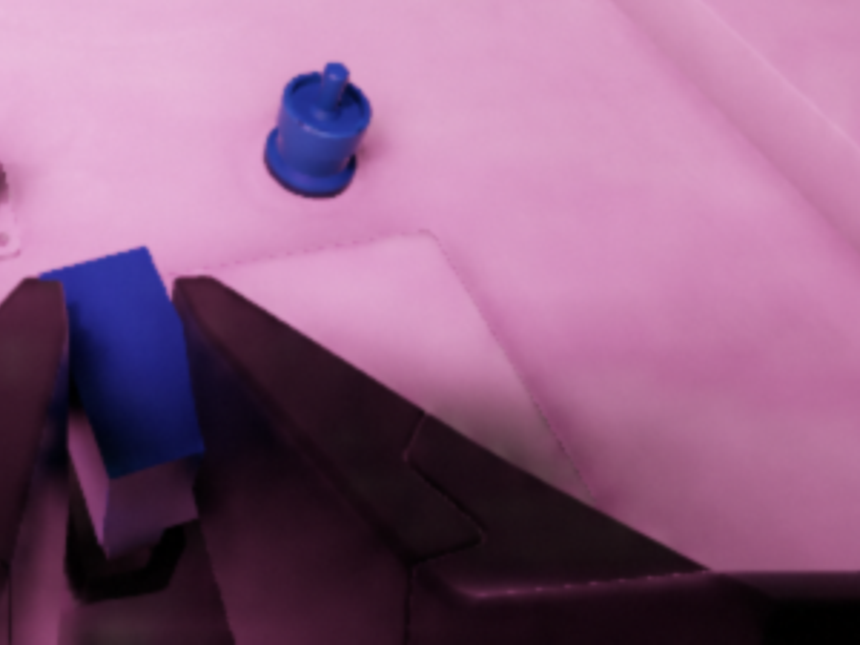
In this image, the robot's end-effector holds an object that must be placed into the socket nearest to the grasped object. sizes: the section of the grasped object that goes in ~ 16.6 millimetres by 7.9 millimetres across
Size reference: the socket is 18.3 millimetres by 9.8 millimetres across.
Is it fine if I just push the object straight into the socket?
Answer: No. Roll the object 5° clockwise, as seen from its tail end. Then guide it straight in.
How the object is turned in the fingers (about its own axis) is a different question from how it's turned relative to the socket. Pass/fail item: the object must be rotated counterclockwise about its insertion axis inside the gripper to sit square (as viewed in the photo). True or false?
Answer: False
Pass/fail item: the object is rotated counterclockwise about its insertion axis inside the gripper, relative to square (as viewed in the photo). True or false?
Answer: True
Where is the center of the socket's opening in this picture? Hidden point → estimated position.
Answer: x=108, y=483
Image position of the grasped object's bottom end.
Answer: x=115, y=471
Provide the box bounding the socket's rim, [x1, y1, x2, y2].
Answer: [52, 404, 163, 575]
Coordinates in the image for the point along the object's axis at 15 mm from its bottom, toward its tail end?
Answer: x=122, y=408
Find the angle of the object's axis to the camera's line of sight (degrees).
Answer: 23
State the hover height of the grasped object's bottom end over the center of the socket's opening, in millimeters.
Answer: 2.2
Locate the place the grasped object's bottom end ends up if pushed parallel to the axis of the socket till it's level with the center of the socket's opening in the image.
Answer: x=113, y=480
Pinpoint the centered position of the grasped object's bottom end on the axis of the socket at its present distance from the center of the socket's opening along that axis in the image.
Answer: x=109, y=474
